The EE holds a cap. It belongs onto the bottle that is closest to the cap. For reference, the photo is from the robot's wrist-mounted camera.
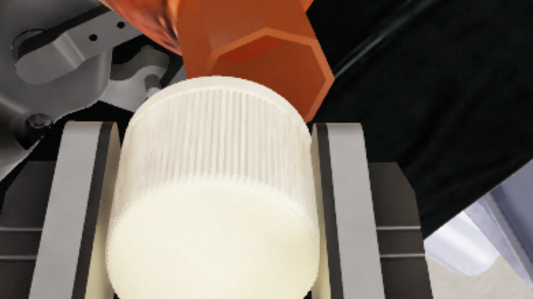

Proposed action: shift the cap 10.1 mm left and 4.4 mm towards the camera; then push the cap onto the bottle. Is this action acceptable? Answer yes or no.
No. That move goes the wrong way. Swing the cap's back end 10° right and 9° away from the camera, pivoting on its leading end. Move the cap 10.1 mm right and 4.4 mm towards the camera. Then guide it straight on.
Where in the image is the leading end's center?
(219, 153)
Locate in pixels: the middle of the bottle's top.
(264, 87)
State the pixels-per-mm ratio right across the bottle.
6.0
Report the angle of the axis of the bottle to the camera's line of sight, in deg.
41°
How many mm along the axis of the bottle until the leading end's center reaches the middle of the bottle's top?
7.2 mm
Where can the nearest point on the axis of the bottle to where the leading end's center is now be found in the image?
(274, 115)
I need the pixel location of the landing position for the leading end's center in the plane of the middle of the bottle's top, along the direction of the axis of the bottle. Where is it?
(212, 124)
